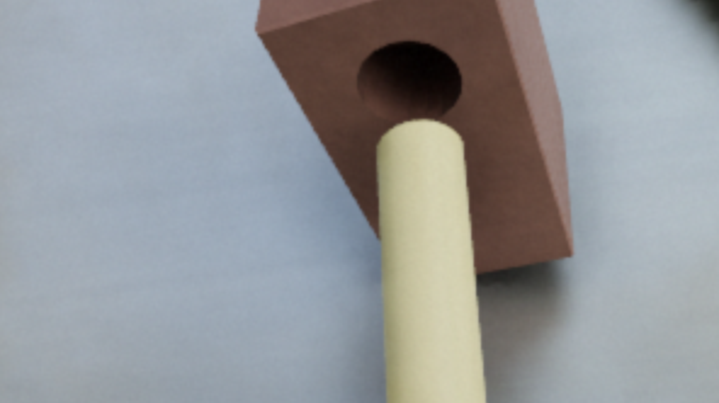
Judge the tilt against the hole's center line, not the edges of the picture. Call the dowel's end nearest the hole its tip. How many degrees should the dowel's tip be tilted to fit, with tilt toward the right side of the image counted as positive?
5°
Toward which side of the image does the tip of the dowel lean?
Left
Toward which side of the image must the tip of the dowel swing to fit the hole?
Right
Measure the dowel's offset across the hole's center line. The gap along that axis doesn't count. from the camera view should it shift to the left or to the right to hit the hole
to the left
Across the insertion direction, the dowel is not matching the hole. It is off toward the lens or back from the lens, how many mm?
Back from the lens, 0.7 mm.
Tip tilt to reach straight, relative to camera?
6° away from the camera.
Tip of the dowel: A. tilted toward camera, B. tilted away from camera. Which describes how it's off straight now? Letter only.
A
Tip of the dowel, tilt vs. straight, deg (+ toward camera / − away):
6°
